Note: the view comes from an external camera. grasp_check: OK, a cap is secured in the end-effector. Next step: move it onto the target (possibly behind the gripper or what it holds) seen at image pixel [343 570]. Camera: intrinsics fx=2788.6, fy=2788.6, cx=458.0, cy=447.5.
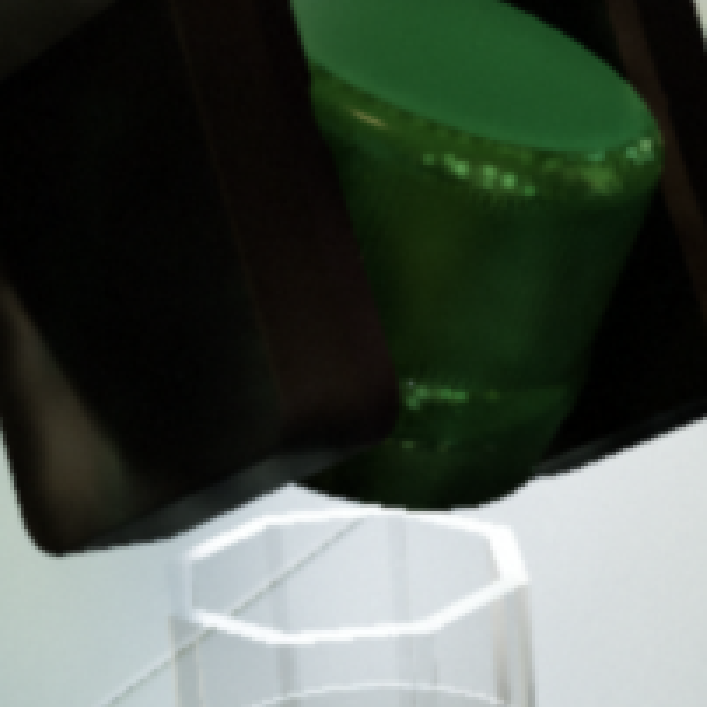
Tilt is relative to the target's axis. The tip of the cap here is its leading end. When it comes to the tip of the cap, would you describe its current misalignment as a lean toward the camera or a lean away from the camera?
Away
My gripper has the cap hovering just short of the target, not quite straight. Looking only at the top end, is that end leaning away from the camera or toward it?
Toward the camera.
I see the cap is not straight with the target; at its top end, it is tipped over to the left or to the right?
It is tipped to the right.
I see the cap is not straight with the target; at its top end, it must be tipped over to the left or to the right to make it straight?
It must be tipped to the left.
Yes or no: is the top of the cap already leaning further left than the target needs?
no
